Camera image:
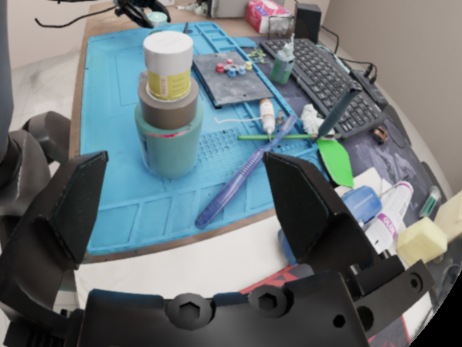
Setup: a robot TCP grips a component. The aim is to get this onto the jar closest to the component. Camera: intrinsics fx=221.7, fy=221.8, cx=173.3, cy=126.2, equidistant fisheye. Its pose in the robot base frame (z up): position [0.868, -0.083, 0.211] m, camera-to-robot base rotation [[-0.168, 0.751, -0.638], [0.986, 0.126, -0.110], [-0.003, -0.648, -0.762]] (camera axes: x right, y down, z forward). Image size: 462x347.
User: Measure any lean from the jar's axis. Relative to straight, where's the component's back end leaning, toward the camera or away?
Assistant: It's leaning toward the camera.

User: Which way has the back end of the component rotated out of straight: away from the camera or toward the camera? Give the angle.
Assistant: Toward the camera, 7°

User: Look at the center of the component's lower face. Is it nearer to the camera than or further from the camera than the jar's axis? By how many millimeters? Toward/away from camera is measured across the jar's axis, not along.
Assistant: Unclear from this view: probably between 6.0 mm nearer and 13.0 mm further. A closer look or another angle would help.

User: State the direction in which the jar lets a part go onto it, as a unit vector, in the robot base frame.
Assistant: [0.00, 0.00, -1.00]

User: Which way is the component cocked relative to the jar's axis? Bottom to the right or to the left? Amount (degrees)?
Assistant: 5 degrees left

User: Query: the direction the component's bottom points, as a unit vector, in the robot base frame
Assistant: [-0.09, -0.11, -0.99]

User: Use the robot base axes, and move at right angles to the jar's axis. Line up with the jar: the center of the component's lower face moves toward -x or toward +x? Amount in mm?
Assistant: Can't tell exactly from this view: somewhere between 1.0 mm -x and 16.0 mm +x. I'd look again from closer, or from another side.

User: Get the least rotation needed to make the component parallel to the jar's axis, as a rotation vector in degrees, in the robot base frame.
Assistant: [6, -5, 0]
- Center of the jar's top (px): (157, 33)
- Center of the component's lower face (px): (156, 21)
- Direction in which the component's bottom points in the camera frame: [-0.09, 0.56, 0.82]
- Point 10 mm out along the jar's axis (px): (157, 29)
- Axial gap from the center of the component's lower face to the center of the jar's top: 24.1 mm
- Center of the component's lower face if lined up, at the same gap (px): (157, 22)
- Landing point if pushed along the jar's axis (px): (156, 33)
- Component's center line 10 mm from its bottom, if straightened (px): (156, 17)
